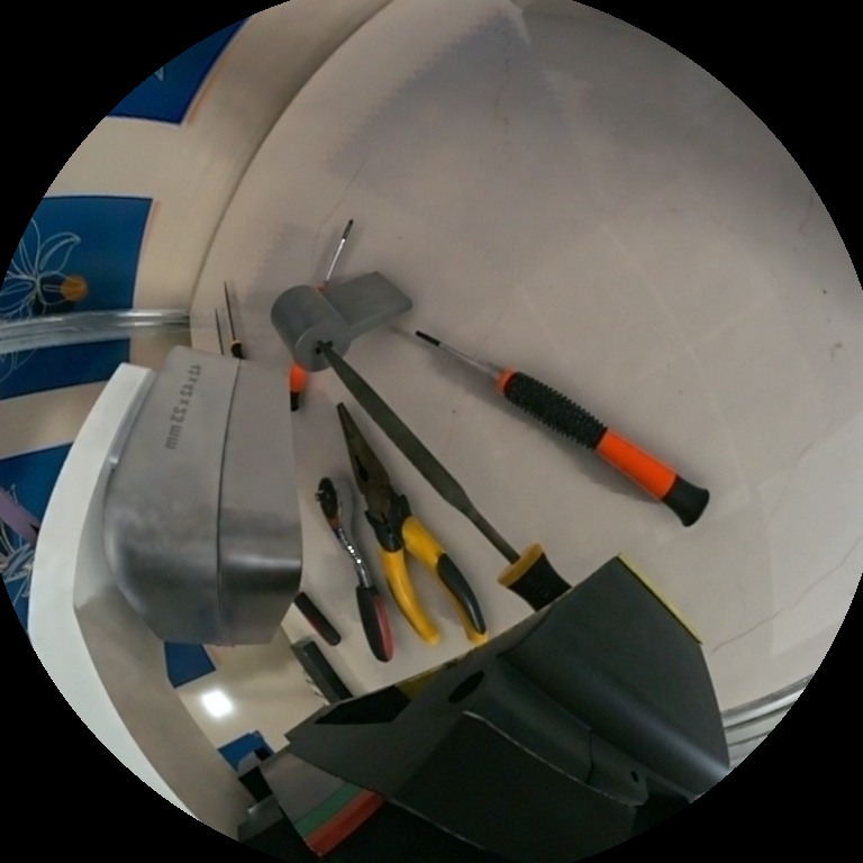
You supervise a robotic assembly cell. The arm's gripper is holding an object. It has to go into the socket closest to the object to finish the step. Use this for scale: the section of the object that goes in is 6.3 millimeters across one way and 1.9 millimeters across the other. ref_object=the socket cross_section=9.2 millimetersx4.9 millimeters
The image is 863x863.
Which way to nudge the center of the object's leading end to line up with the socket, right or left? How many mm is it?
right, 0.5 mm

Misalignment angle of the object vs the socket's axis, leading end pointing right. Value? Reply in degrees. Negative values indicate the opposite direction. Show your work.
Leading end at [318, 341]
50 mm back along its center line: [385, 419]
If it were straight, that would be at [380, 423]
The difference has a component of 6.9 px right
At about 2.82 px/mm, that's 6.9 / 2.82 = 2.4 mm
Its back end leans asin(2.4 / 50) = 3° that way, so its leading end points left
So: -3

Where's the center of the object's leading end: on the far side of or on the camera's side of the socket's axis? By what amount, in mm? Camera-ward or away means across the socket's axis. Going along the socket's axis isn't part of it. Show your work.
Leading end at [318, 341], socket at [324, 347]
Gap along the axis ≈ 4.0 mm
Pushed straight in, it lands at [314, 336]
Its miss has a component of 14.6 px towards the camera
Scale that way ≈ 1.49 px/mm
Offset = 14.6 / 1.49 = 9.8 mm
So: camera's side, 9.8 mm
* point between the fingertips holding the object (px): [576, 604]
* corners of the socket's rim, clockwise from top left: [314, 348], [332, 339], [333, 346], [316, 355]
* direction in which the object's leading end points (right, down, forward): [-0.65, -0.69, 0.31]
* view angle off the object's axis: 46°
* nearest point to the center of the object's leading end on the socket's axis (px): [328, 352]
